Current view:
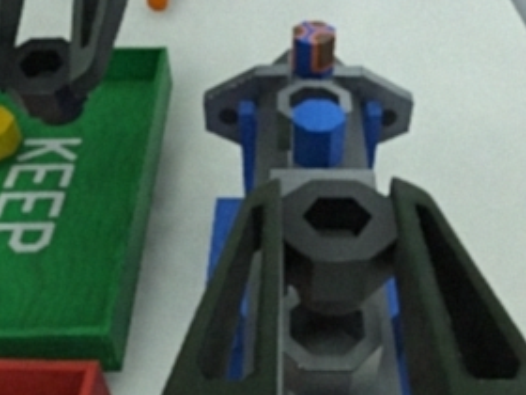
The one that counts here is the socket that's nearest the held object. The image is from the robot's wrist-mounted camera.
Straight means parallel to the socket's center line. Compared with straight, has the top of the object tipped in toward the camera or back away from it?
It has tipped 4 degrees back away from the camera.
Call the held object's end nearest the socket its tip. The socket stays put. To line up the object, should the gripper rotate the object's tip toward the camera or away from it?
Rotate the tip 4° away from the camera.
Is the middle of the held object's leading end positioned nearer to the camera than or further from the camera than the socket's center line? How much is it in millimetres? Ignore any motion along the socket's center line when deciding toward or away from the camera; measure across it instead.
further, 0.2 mm
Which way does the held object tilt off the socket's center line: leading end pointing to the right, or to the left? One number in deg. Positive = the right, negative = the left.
1
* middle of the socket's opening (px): [326, 323]
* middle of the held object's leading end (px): [332, 287]
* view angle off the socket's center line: 35°
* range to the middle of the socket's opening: 14.6 cm
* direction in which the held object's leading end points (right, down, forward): [0.00, 0.75, 0.66]
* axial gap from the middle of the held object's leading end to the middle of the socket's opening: 13.5 mm
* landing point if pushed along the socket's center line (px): [328, 322]
